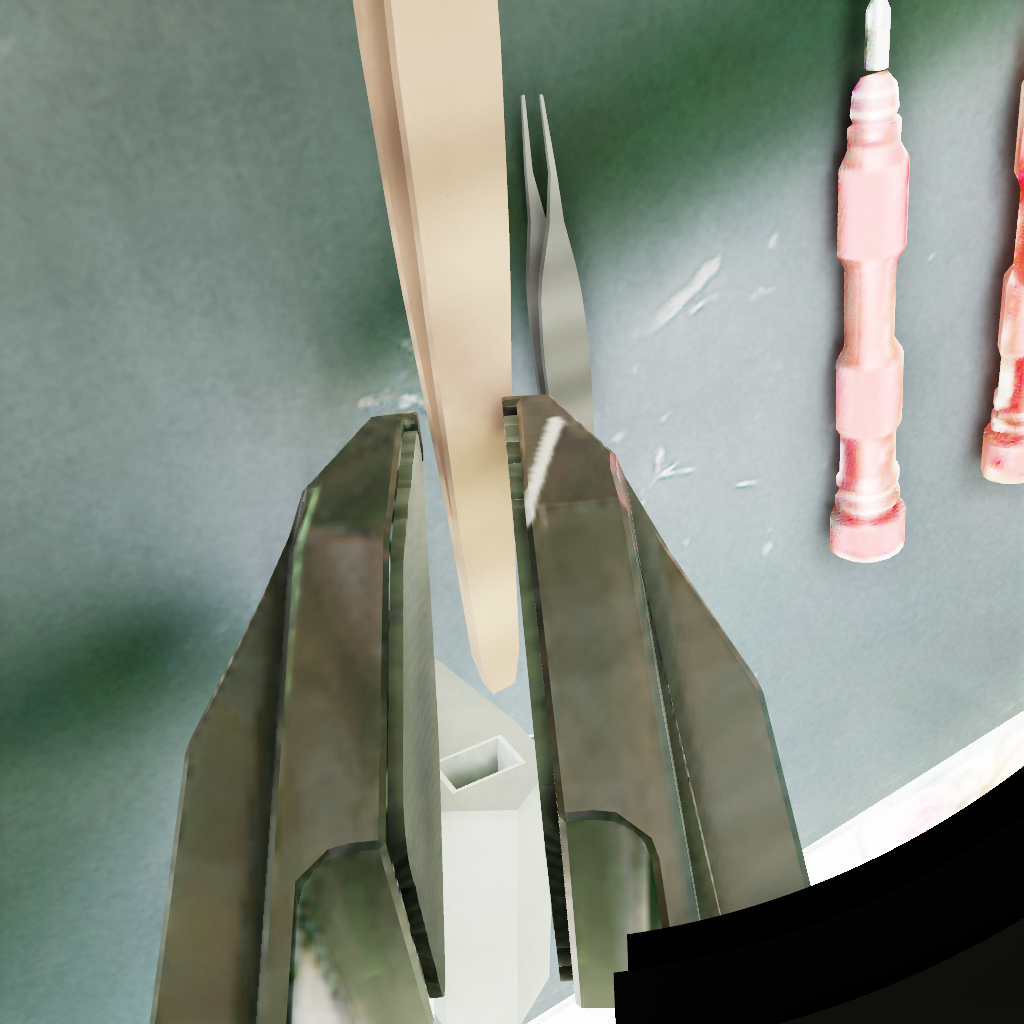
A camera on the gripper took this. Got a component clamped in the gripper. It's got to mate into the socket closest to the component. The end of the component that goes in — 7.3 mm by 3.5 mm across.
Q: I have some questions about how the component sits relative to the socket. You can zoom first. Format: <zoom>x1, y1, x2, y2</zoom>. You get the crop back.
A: <zoom>300, 490, 690, 880</zoom>
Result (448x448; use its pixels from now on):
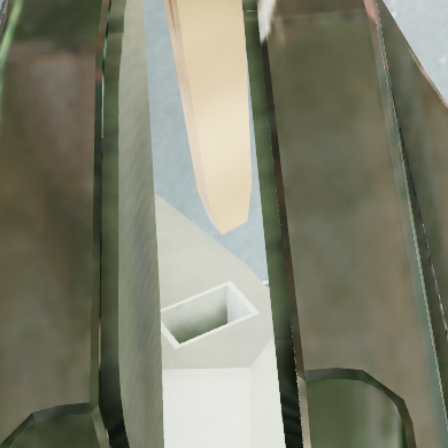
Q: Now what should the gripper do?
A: Swing the component's back end 4° right and 11° to the far side, pivoting on its leading end. Move the component 0.28 cm left and 0.26 cm to the near side. Then push it straight in.
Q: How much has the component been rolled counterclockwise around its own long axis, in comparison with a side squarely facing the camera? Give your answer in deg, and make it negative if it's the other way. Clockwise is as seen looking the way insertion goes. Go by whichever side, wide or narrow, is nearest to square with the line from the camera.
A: 27
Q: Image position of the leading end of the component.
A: x=228, y=220
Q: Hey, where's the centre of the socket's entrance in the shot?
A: x=203, y=313
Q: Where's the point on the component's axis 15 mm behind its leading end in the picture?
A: x=217, y=123
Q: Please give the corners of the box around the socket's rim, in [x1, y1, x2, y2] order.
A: [155, 285, 252, 344]
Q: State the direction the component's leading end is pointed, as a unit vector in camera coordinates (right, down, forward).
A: [0.07, 0.75, 0.66]
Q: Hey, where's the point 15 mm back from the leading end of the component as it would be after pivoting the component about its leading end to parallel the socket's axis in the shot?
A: x=227, y=103
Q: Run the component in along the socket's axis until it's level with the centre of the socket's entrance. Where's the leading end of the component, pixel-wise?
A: x=228, y=297
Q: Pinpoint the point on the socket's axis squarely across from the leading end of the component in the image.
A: x=202, y=236
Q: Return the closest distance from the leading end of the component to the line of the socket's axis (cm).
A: 0.38
